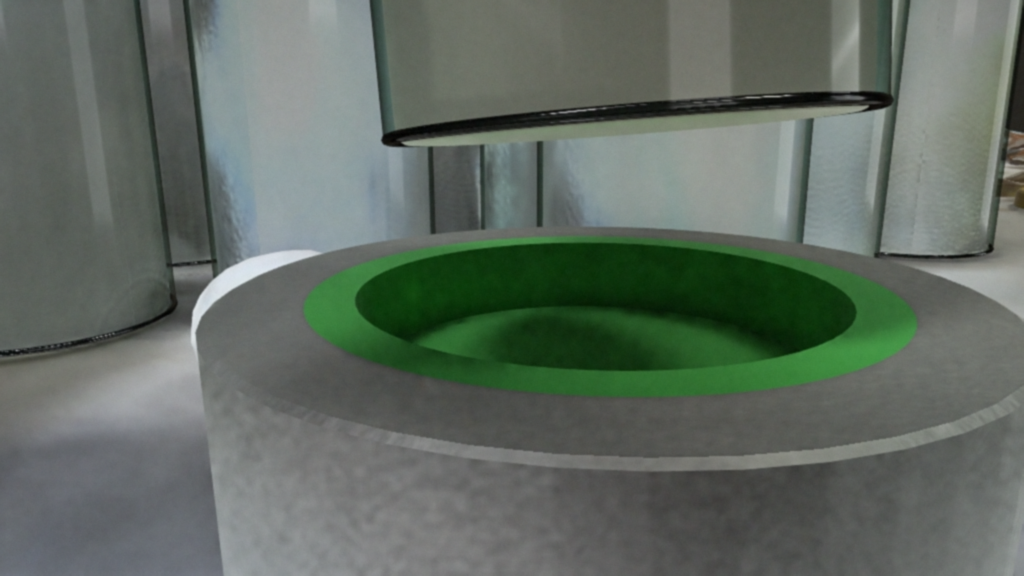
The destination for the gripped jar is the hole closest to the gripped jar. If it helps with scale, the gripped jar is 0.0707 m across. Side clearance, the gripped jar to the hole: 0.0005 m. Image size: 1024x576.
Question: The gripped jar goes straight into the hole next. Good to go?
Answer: No. Swing the gripped jar's back end 4.2 degrees right and 3.9 degrees toward the camera, pivoting on its bottom. Move the gripped jar 3.5 mm left and 3.3 mm toward the camera. Then push it straight in.

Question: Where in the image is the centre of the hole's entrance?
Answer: (596, 286)

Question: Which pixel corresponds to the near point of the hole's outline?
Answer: (589, 370)

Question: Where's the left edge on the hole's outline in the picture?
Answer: (367, 281)

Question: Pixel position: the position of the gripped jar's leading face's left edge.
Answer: (392, 148)

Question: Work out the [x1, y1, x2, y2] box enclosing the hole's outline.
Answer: [355, 242, 854, 371]

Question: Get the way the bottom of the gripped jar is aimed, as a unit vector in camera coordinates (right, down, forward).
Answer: [0.07, 0.98, 0.17]

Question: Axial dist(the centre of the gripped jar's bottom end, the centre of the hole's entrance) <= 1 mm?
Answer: no

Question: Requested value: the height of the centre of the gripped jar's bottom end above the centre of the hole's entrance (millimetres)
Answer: 23.1 mm

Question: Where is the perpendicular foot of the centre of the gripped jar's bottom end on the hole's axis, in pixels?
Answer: (599, 131)

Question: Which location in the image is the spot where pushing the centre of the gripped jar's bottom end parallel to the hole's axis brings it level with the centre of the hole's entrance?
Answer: (619, 282)
